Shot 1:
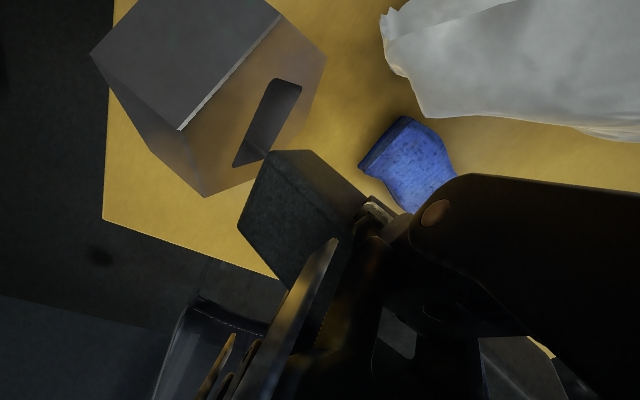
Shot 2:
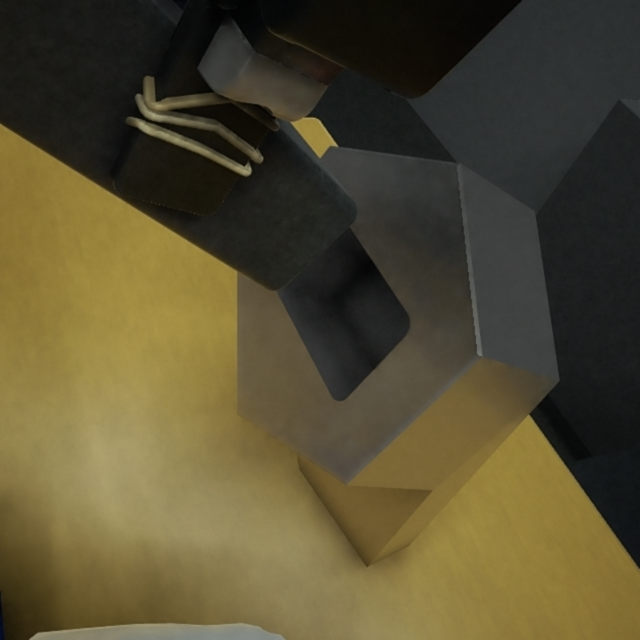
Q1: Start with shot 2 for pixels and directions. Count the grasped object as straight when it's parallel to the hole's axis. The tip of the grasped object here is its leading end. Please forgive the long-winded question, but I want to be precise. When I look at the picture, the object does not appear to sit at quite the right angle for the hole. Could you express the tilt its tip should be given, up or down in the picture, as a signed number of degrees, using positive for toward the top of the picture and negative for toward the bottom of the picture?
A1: +10.5°
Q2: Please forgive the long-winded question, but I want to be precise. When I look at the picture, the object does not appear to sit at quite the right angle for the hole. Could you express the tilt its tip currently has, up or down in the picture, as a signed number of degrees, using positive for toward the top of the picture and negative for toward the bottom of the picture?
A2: -10.5°
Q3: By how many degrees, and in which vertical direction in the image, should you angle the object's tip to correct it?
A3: 10.5° up
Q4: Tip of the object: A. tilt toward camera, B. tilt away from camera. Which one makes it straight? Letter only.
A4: A
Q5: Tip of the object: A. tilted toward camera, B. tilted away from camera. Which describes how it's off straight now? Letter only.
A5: B
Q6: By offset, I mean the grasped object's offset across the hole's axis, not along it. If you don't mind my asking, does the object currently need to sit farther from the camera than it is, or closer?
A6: closer
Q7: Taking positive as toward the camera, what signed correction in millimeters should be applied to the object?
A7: +10.4 mm
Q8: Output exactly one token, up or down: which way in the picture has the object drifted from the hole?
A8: up
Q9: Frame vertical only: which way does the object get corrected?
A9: Toward the bottom
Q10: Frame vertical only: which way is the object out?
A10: Toward the top
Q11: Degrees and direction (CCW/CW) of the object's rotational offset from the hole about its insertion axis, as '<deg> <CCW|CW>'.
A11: 2.3 CCW
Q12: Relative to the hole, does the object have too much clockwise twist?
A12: No.
